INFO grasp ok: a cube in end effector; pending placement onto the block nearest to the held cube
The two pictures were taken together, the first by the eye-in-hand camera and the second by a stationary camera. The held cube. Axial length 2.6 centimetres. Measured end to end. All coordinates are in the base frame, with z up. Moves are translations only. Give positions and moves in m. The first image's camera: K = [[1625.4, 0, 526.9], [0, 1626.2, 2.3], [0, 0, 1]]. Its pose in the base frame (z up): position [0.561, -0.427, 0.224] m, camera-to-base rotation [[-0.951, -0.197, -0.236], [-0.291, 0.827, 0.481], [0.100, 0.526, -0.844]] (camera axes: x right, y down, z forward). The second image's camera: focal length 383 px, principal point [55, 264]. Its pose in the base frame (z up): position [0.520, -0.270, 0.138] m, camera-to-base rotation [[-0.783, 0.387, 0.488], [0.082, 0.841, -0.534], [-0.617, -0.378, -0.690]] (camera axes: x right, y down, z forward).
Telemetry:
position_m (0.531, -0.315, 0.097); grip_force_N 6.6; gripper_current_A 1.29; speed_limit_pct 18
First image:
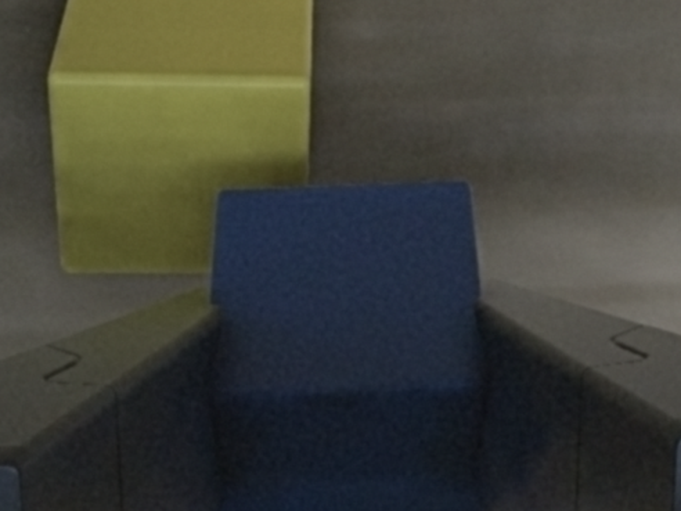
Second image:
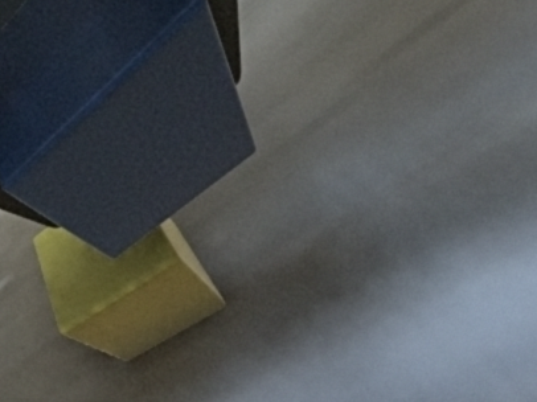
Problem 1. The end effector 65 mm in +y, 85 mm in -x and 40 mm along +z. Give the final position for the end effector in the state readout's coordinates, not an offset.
(0.446, -0.250, 0.137)

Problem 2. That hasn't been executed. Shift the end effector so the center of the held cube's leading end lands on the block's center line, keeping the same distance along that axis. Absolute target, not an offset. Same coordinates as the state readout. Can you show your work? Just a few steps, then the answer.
Now at (0.531, -0.315, 0.097)
Move by (0.018, 0.002, 0.000)
x: 0.531 + 0.018 = 0.549
y: -0.315 + 0.002 = -0.313
z: 0.097 + 0.000 = 0.097
Final answer: (0.549, -0.313, 0.097)

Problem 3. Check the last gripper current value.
1.29 A
